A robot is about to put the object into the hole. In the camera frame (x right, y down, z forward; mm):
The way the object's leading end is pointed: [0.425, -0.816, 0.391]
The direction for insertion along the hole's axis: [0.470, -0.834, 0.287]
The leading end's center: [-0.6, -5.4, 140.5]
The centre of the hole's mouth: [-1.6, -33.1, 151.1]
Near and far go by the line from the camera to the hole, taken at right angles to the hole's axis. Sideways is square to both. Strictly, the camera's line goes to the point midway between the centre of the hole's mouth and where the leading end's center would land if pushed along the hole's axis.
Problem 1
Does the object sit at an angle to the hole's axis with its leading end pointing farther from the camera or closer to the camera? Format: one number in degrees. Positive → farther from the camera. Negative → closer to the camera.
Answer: 6
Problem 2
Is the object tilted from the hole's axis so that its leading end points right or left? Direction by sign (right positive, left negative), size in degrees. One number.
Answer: -1
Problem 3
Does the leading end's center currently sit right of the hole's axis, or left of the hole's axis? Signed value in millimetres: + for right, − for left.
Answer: 14
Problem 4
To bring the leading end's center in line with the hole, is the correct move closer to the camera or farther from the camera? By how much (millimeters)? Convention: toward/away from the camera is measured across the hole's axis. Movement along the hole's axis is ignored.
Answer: farther, 5 mm
